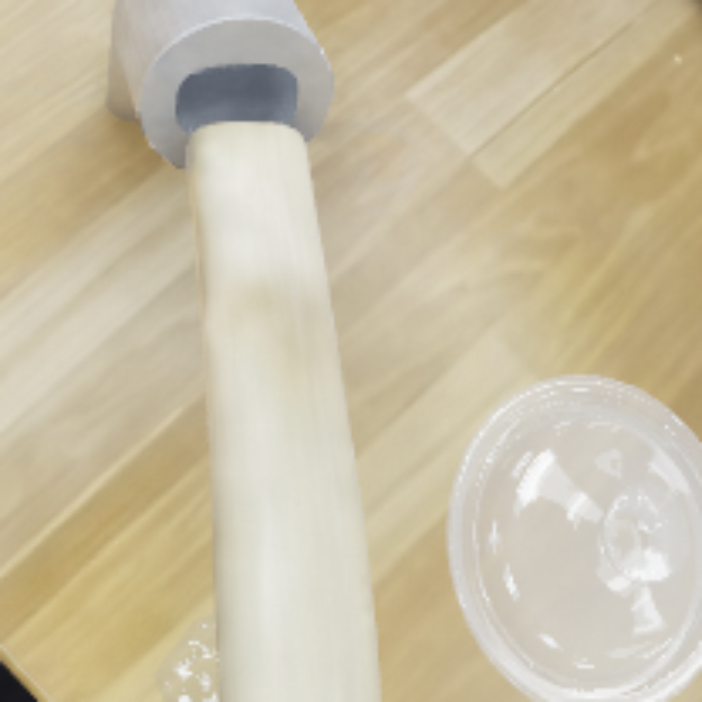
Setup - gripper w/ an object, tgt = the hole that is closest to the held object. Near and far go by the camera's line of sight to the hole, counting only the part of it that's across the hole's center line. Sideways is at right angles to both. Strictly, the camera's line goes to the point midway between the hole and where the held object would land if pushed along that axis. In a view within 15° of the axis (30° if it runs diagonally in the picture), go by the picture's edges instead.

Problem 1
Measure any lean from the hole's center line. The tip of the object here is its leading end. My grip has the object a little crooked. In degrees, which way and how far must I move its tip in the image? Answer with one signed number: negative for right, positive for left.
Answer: 10°
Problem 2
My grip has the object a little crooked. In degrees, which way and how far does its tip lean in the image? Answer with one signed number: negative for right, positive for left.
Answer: -10°
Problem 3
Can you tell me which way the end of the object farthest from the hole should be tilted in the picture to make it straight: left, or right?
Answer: Right
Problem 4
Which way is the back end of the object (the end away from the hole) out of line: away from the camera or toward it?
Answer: Away from the camera
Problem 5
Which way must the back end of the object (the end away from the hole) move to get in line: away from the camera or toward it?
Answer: Toward it
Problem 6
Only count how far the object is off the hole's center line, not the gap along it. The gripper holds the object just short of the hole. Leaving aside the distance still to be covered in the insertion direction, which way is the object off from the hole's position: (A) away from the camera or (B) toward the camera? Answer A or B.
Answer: A
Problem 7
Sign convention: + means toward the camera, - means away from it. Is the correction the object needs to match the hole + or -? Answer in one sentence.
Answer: The correction is +.
